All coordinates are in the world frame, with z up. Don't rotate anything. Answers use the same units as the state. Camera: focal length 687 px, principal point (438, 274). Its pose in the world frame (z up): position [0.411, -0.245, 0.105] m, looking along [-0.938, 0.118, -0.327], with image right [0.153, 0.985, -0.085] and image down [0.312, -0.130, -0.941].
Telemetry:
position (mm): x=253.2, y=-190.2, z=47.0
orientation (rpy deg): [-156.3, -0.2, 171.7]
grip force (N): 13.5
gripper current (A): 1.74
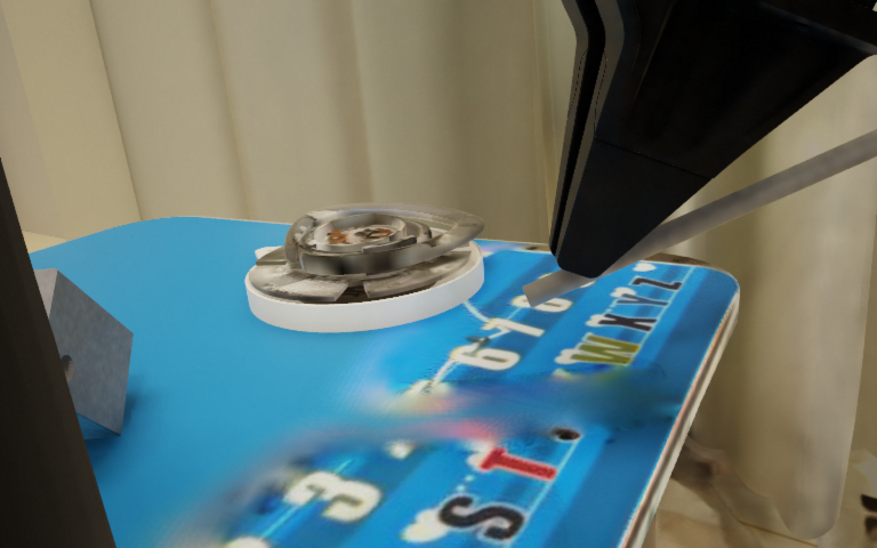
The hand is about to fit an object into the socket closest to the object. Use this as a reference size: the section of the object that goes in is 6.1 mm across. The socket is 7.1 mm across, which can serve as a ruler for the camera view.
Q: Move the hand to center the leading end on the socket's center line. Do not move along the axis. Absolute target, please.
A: x=252.3, y=-190.1, z=38.8
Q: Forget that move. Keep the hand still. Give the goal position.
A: x=253.2, y=-190.2, z=47.0
